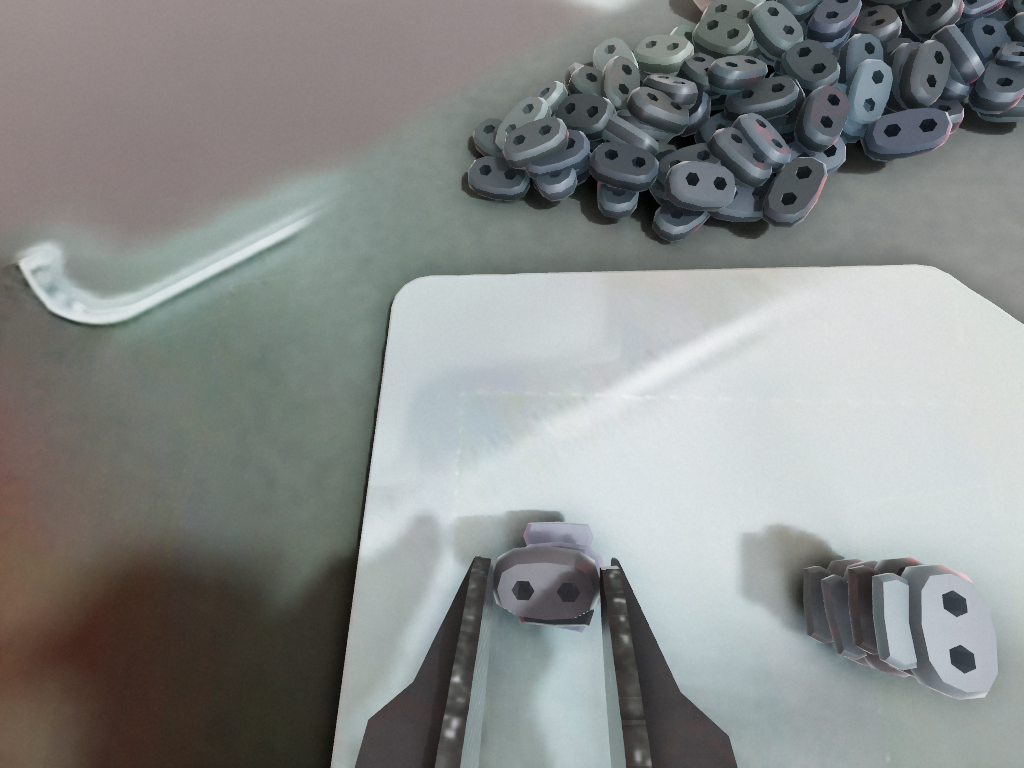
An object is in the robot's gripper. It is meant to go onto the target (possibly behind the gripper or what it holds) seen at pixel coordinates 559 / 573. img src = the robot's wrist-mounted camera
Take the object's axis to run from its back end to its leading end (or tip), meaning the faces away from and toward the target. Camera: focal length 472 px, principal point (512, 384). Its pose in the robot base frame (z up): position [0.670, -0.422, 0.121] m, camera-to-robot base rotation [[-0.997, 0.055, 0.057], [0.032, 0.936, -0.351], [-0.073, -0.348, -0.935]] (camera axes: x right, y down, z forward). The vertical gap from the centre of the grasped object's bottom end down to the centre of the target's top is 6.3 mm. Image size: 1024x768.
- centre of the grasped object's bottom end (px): (545, 573)
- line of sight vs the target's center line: 2°
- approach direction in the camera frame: [0.07, 0.35, 0.93]
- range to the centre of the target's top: 11.5 cm
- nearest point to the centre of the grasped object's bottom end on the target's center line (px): (560, 574)
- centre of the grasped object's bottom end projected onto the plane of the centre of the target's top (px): (545, 572)
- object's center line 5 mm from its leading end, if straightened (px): (545, 573)

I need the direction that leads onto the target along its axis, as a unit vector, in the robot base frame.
[0.00, 0.00, -1.00]

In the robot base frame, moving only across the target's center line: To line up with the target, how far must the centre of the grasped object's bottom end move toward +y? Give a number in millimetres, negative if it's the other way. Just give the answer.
0.4

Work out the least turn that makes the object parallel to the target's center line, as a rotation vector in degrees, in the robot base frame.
[27, -2, 0]

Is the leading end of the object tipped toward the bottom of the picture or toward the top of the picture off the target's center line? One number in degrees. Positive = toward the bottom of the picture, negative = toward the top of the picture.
-27

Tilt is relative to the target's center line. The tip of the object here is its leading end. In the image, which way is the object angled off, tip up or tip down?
Tip up

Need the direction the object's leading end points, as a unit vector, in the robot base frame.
[-0.03, -0.45, -0.89]

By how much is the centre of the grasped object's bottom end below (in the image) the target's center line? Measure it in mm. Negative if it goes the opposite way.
-0.3

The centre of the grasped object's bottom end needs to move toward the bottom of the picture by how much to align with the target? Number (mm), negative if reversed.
0.3
